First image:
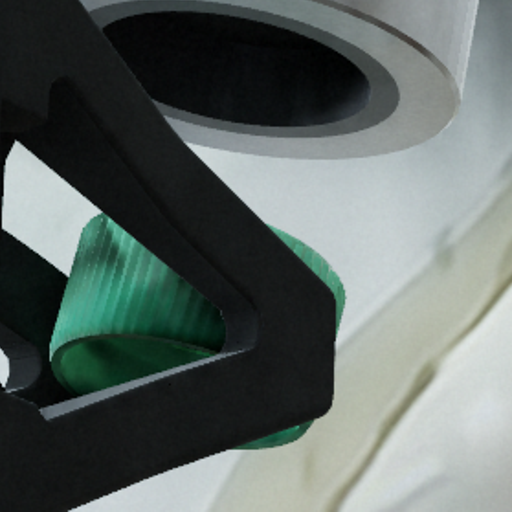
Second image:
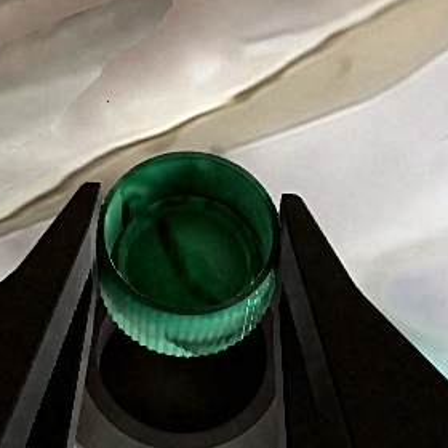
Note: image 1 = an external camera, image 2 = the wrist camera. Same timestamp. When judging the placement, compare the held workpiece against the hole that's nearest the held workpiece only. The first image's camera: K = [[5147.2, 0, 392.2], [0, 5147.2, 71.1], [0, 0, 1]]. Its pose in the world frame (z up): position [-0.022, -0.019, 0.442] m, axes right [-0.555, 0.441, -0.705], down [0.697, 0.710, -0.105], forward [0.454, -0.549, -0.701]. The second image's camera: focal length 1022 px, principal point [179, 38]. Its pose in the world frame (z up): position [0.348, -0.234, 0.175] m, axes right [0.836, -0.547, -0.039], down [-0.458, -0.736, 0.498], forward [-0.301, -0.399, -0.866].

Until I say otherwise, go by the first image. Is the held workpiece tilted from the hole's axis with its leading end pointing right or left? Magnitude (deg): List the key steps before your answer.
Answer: Leading end at [215, 260]
10 mm back along its center line: [194, 337]
If it were straight, that would be at [199, 340]
The difference has a component of 5.6 px left
At about 8.71 px/mm, that's 5.6 / 8.71 = 0.6 mm
Its back end leans asin(0.6 / 10) = 3° that way, so its leading end points right
Answer: Right, 3°

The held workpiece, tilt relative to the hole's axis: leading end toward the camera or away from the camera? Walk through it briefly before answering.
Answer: If it were straight, the held workpiece would be seen about 70° from end-on
It's seen about 67° from end-on
Its back end leans 70 - 67 = 3° toward the camera, so its leading end points away from the camera
Answer: Away

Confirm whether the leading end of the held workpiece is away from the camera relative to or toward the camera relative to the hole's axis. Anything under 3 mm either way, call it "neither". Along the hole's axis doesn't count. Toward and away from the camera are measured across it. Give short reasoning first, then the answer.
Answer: The first image: leading end at [215, 260], hole at [231, 70]
The second image: leading end at [186, 273], hole at [182, 348]
Let g be the gap along the axis, d the offset away from the first image's camera, and s the offset to the right in the first image
s ≈ 2.3 mm
In the first image it looks 21.9 mm out along the axis: 0.93 g + 0.37 d = 21.9
In the second image it looks -0.2 mm across the axis (right is positive): 0.75 d - 0.66 s = -0.2
Solving: g = 22.8 mm, d = 1.8 mm
Answer: neither
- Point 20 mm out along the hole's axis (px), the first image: [201, 228]
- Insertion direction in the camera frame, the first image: [0.17, -0.91, 0.37]
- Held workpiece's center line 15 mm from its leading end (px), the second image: [188, 234]
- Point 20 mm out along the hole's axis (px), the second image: [185, 296]
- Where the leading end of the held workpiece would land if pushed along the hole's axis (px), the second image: [182, 334]
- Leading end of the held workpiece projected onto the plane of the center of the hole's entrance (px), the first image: [250, 79]
